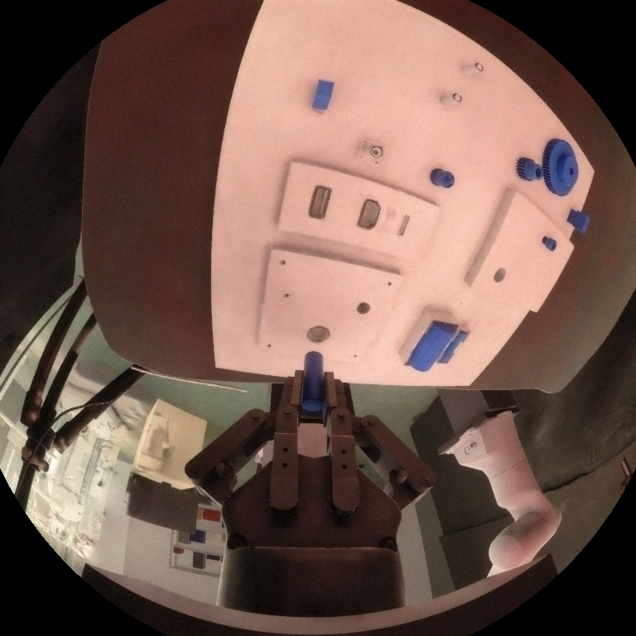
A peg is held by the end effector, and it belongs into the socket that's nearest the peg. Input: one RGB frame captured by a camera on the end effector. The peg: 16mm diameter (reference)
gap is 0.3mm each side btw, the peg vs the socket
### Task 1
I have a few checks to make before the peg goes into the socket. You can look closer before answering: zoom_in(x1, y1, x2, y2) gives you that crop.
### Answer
zoom_in(260, 320, 390, 450)
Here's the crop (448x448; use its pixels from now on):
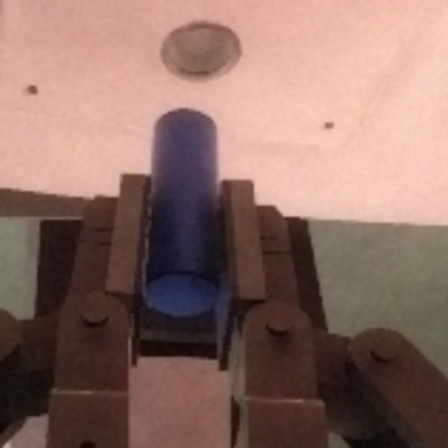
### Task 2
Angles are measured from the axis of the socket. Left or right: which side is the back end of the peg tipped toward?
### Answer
Left
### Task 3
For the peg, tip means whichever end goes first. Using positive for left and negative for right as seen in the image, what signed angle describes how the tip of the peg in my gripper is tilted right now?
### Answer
-4°
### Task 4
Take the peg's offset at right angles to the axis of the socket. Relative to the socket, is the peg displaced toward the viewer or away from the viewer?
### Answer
Toward the viewer
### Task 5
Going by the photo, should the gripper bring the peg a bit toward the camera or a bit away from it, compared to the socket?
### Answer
A bit away from the camera, 2.7 mm.
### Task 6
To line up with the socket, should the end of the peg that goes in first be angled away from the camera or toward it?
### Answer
toward
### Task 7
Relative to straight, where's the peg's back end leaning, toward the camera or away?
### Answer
It's leaning toward the camera.
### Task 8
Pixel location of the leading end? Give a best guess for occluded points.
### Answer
(185, 131)
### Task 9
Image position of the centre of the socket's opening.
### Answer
(201, 52)
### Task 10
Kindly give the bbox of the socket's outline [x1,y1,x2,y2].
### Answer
[170, 28, 232, 74]
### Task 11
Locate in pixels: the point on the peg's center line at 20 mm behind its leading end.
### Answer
(183, 191)
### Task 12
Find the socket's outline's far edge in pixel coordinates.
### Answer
(203, 74)
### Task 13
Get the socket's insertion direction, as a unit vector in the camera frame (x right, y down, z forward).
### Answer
[-0.07, -0.62, 0.78]
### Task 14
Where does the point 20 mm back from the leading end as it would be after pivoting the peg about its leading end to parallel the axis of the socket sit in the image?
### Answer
(190, 195)
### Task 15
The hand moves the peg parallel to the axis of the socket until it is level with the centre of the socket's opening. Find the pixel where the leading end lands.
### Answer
(179, 46)
